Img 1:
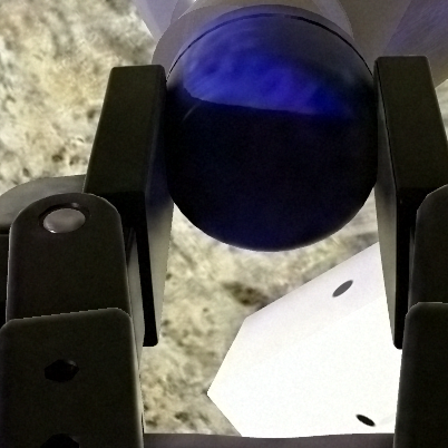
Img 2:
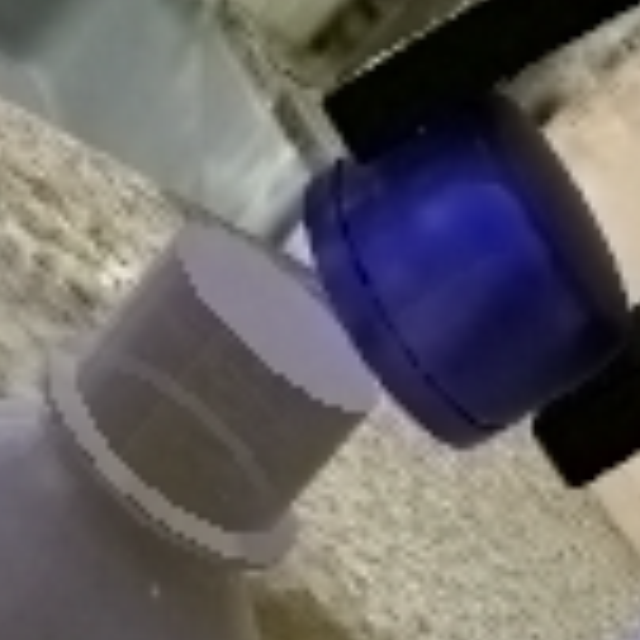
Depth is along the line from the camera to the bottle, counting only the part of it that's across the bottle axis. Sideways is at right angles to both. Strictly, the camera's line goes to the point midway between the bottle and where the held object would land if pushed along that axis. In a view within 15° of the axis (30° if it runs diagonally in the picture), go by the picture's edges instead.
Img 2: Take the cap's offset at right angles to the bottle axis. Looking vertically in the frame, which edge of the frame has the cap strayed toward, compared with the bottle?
The bottom edge

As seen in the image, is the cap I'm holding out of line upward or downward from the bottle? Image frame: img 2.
downward

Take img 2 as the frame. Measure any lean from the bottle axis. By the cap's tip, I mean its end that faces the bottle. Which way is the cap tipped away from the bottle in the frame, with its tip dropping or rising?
rising

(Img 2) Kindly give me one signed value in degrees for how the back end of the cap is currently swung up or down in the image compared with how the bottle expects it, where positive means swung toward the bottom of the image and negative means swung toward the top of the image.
+14°

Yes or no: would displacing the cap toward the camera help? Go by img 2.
Yes

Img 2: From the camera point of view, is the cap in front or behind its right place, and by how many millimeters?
Behind, 2 mm

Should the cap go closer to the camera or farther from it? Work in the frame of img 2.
Closer
